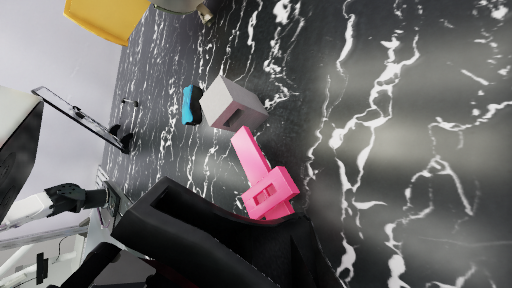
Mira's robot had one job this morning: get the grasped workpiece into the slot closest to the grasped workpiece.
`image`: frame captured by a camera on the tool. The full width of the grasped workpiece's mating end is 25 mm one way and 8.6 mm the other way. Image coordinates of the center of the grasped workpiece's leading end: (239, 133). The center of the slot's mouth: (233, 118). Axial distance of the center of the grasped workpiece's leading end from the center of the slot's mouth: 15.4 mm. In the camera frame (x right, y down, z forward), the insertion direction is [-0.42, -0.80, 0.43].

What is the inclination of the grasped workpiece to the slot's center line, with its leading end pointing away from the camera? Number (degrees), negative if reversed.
5.1
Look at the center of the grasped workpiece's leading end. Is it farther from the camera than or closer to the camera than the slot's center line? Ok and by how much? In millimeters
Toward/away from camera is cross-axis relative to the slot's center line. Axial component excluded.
farther, 9.4 mm
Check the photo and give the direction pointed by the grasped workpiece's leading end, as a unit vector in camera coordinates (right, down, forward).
[-0.41, -0.76, 0.50]
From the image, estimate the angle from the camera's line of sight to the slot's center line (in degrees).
53.5°
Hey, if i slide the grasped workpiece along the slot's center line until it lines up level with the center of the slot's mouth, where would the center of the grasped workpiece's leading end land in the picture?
(234, 123)
